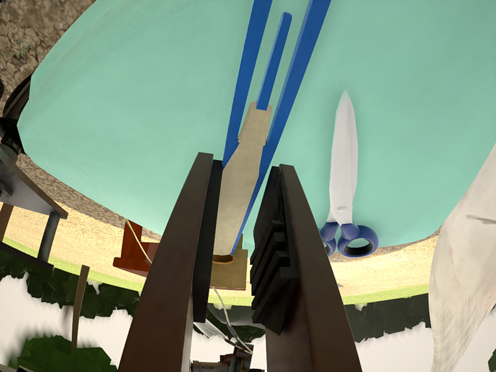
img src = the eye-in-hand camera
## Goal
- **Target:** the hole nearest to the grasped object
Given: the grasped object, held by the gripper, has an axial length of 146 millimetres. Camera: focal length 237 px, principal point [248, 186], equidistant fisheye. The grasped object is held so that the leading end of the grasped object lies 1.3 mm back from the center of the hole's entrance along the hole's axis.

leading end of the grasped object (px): [220, 252]
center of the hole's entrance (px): [222, 258]
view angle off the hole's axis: 2°
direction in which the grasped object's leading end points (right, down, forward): [-0.18, 0.55, 0.82]
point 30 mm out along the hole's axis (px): [223, 260]
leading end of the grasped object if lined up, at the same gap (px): [222, 258]
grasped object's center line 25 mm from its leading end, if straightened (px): [221, 252]
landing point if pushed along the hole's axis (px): [220, 252]
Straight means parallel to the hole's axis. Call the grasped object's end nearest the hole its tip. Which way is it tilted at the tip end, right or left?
left
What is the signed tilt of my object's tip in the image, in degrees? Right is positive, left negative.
-4°
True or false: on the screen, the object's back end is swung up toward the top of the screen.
True
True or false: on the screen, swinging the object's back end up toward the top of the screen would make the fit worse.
True
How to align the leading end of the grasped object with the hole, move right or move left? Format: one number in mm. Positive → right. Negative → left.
0.7
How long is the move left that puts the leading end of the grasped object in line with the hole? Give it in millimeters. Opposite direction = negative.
-0.7
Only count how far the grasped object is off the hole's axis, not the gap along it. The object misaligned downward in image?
No
